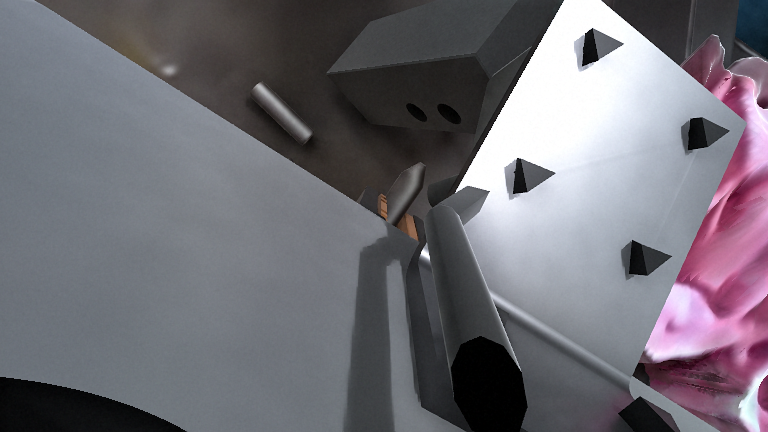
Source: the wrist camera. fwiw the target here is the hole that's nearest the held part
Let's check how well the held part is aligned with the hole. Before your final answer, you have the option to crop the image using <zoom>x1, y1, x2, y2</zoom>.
<zoom>330, 60, 530, 260</zoom>
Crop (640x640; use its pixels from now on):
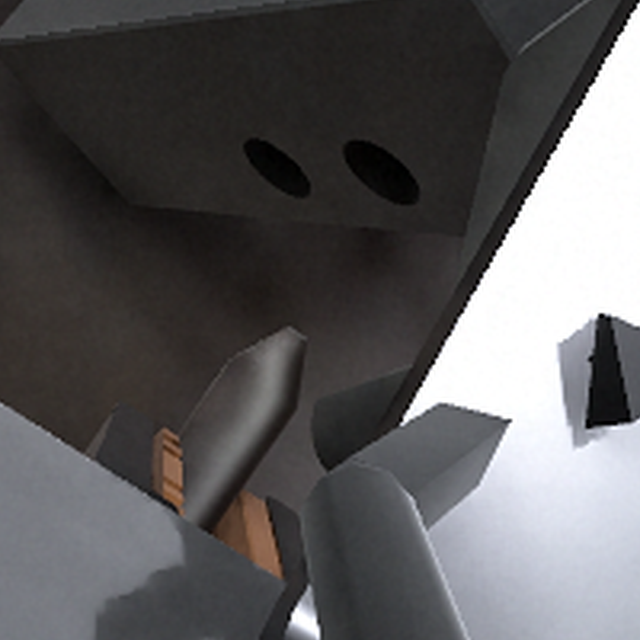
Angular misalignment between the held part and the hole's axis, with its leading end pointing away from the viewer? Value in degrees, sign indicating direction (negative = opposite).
-23
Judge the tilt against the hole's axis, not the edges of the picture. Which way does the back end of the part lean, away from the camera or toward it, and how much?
Away from the camera, 23 degrees.
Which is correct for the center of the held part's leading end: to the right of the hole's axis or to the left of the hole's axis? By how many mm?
3 mm right
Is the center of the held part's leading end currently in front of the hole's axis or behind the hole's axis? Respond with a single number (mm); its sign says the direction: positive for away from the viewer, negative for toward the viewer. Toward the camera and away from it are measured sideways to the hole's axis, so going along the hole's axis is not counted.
-1
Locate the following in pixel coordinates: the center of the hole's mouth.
(381, 173)
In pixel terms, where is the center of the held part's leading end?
(297, 333)
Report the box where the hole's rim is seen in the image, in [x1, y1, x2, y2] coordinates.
[342, 139, 420, 205]
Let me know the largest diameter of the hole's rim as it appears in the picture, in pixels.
94
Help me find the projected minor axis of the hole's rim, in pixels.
41
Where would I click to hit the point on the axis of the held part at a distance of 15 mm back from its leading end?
(212, 459)
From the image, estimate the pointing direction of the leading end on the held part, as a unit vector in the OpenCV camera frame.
[0.54, -0.80, -0.24]
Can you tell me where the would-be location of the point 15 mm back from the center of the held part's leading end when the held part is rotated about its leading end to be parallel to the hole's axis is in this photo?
(205, 453)
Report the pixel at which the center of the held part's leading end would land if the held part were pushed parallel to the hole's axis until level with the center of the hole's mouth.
(408, 190)
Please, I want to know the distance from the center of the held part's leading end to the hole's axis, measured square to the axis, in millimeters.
3
